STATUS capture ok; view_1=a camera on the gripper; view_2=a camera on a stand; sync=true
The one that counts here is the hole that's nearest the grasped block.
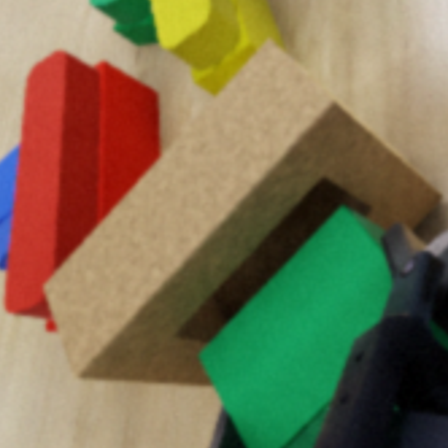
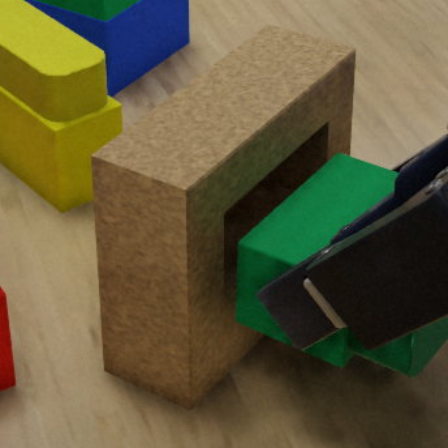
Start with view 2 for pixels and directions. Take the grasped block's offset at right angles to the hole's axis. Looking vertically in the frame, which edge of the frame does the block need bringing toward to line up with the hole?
The top edge
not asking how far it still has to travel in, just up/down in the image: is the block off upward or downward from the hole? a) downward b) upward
a
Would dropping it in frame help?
No
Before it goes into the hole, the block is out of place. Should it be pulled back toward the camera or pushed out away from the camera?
Pulled back
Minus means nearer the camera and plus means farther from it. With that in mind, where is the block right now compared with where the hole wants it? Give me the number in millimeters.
+3 mm
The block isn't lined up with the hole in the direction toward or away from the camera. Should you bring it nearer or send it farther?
Nearer
